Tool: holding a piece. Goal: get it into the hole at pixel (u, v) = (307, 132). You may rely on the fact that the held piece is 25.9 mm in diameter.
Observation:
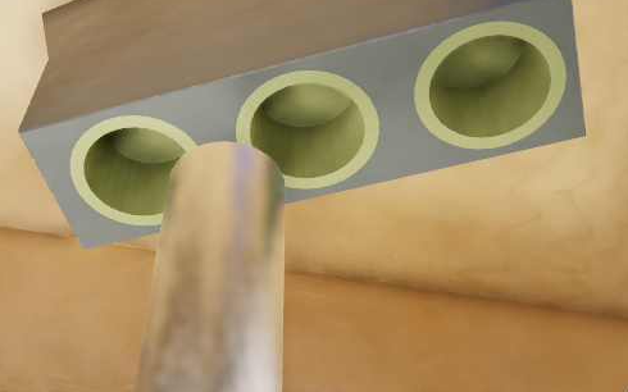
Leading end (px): (227,181)
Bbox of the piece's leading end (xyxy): [170, 137, 284, 220]
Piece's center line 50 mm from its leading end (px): (210,374)
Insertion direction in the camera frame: [0.02, -0.57, 0.82]
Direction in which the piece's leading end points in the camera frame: [0.05, -0.66, 0.75]
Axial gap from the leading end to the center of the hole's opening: 30.7 mm
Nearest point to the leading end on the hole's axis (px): (312,208)
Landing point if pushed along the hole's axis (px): (232,106)
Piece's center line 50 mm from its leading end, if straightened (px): (216,354)

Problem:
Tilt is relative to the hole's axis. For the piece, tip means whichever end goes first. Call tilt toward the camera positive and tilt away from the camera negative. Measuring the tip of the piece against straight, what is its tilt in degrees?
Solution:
+6°

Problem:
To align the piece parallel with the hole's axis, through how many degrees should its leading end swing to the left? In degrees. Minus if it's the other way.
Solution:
1

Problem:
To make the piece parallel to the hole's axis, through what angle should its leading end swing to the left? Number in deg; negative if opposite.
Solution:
1

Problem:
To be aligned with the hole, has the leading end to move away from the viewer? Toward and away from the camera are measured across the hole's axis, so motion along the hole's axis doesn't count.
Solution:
Yes

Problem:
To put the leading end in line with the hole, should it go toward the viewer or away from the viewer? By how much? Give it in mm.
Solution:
Away, 7.9 mm
